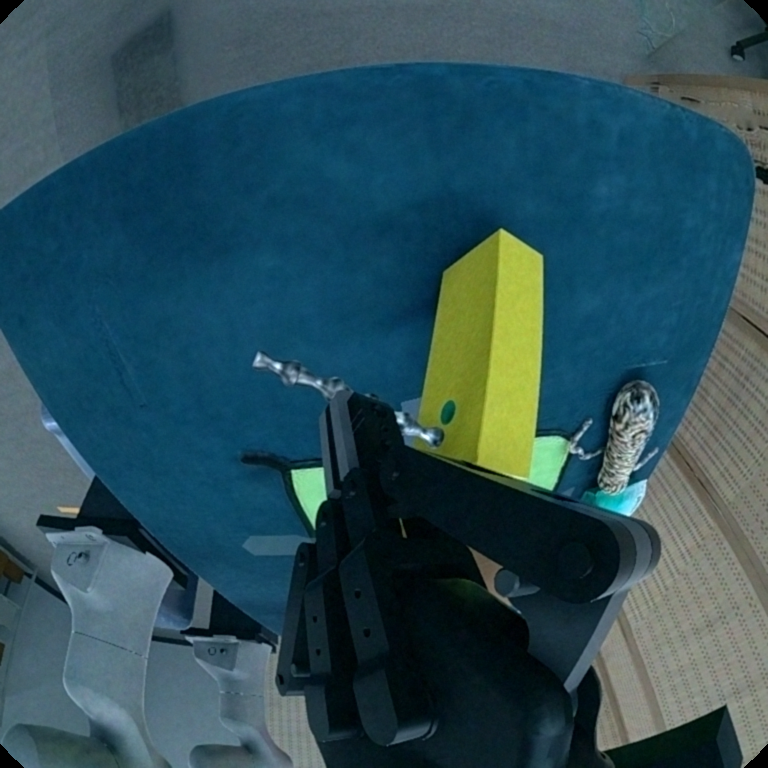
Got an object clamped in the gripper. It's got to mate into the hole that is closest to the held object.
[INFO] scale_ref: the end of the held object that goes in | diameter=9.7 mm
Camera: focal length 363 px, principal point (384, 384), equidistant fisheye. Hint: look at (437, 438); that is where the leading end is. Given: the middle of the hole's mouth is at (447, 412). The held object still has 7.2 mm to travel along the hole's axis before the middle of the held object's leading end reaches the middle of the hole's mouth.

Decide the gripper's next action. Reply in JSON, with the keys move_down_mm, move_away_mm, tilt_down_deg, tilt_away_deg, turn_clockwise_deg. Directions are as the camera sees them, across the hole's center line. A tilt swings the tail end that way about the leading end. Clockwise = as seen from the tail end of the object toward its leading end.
{"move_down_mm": -12.6, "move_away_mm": 10.0, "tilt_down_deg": 6, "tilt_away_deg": 4, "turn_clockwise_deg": 0}
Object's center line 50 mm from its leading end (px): (336, 395)
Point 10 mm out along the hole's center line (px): (430, 406)
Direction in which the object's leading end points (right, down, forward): [0.83, 0.39, 0.40]
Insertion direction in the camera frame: [0.89, 0.29, 0.35]
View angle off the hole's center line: 58.6°
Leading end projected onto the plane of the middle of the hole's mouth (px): (450, 442)
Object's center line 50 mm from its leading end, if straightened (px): (329, 407)
